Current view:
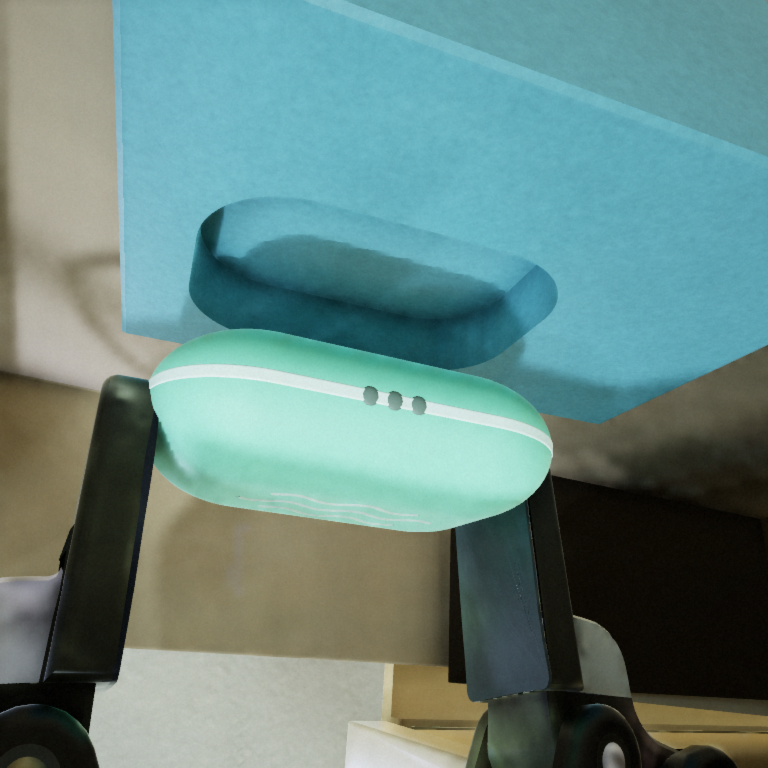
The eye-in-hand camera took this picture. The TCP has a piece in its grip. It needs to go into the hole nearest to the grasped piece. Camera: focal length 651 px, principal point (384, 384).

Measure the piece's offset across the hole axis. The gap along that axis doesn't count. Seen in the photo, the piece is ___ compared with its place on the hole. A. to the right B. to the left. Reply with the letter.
B

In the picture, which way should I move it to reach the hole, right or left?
right

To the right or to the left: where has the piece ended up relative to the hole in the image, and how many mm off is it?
To the left, 2.1 mm

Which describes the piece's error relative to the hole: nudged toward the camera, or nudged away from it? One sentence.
It's nudged toward the camera.

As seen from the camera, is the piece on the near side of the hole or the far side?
near

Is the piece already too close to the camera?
Yes
